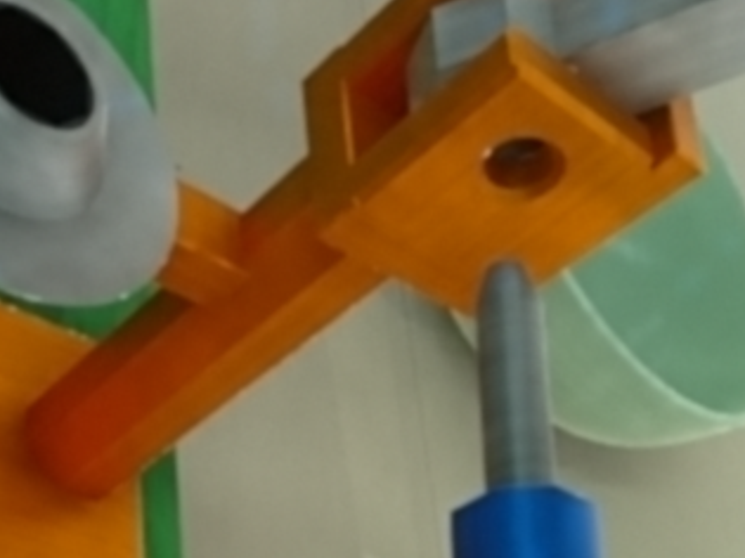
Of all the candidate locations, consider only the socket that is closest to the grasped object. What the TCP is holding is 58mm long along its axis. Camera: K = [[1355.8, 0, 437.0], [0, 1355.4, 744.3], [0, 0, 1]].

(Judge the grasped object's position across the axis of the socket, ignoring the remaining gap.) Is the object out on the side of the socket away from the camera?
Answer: Yes
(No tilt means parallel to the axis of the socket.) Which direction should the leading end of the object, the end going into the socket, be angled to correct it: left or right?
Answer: left
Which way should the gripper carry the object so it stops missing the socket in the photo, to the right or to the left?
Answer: It should carry it to the right.
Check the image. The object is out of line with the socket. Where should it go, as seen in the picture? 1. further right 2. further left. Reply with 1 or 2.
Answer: 1
